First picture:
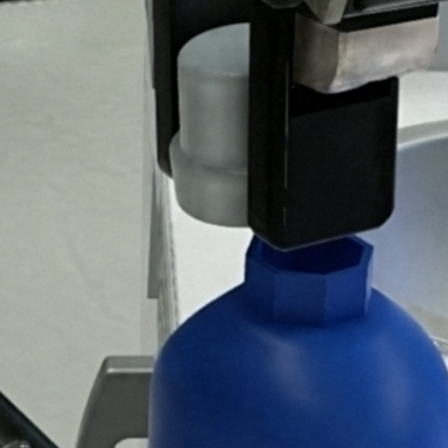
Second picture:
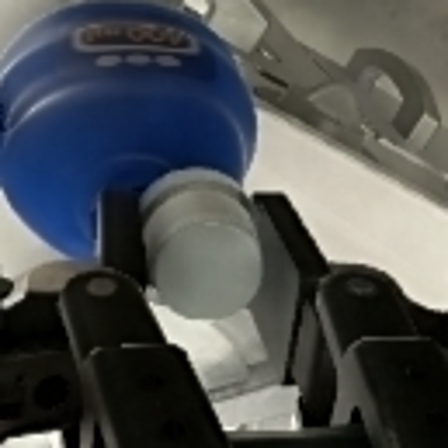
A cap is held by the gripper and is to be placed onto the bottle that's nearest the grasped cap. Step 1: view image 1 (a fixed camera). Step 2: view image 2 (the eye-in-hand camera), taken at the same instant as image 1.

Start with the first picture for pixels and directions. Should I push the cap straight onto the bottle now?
Not yet. Swing the cap's back end 7° to the right and 5° further from the camera, pivoting on its leading end. Move the cap 8.1 mm to the right and 7.0 mm nearer to the camera. Then push it straight on.
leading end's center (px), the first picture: (258, 190)
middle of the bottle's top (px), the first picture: (309, 249)
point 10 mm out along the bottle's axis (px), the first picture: (312, 188)
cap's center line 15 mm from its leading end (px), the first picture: (248, 101)
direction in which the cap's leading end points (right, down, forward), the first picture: [0.07, 0.86, 0.50]
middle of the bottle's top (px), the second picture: (138, 228)
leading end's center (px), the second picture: (193, 229)
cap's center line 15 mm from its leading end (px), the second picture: (202, 255)
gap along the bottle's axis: 6.3 mm
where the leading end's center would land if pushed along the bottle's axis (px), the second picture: (190, 215)
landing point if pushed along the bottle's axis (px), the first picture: (256, 228)

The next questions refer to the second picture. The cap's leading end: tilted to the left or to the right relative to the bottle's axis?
left

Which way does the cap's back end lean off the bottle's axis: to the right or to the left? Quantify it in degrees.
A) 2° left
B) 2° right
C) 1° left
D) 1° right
B
